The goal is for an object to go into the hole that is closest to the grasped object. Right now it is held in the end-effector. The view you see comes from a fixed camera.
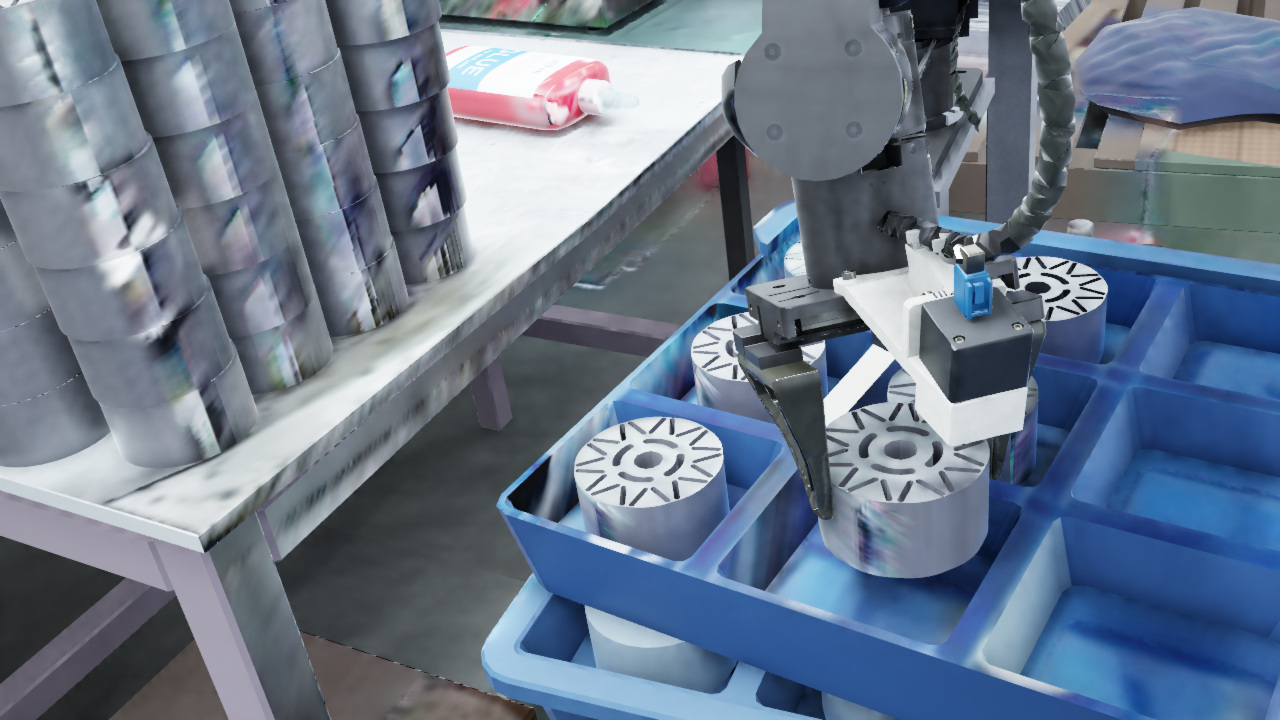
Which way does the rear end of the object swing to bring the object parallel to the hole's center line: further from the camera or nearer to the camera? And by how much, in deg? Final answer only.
0°

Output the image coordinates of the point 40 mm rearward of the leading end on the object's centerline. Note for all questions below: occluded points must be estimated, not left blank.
x=900, y=450

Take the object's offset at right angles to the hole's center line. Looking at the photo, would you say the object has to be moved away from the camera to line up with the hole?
No

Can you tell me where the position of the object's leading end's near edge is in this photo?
x=905, y=578

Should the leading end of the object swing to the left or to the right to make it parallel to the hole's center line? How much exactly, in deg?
0°

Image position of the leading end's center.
x=902, y=522

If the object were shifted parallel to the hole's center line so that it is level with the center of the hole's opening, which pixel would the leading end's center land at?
x=902, y=529

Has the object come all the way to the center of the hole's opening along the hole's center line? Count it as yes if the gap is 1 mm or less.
No

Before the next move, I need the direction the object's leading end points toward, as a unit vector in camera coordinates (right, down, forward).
[0.12, 0.85, 0.52]

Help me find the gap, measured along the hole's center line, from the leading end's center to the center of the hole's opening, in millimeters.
4 mm

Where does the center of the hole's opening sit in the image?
x=870, y=539

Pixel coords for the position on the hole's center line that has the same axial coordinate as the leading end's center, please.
x=870, y=532
